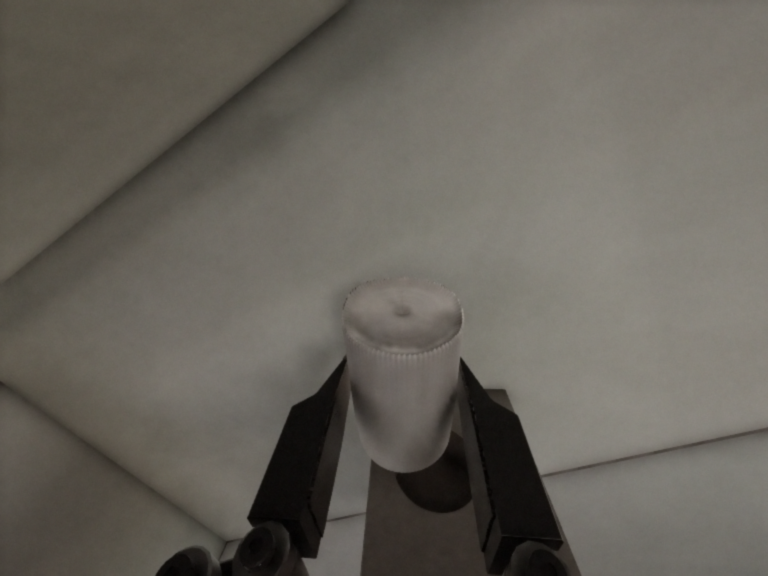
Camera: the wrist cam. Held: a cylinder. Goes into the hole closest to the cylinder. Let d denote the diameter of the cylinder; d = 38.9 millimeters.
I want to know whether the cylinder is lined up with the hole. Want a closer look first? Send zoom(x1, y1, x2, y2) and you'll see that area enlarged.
zoom(200, 196, 580, 576)
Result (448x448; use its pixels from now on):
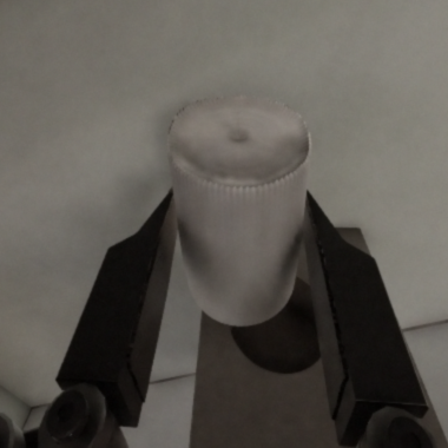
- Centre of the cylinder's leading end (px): (240, 270)
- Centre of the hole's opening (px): (277, 315)
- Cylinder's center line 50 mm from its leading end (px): (238, 169)
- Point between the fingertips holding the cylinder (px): (240, 181)
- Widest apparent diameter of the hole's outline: 109 px
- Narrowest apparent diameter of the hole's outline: 95 px
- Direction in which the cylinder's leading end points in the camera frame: [0.05, 0.82, 0.57]
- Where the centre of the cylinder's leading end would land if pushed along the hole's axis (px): (240, 314)

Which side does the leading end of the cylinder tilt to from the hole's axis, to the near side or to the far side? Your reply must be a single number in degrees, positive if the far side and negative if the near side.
7

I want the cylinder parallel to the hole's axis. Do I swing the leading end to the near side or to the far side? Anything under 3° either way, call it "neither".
Near side

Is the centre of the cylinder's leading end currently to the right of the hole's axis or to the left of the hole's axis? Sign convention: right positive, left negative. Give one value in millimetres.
-14.5

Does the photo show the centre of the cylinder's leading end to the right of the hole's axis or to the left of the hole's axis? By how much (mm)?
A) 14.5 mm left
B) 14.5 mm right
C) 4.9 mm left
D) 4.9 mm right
A
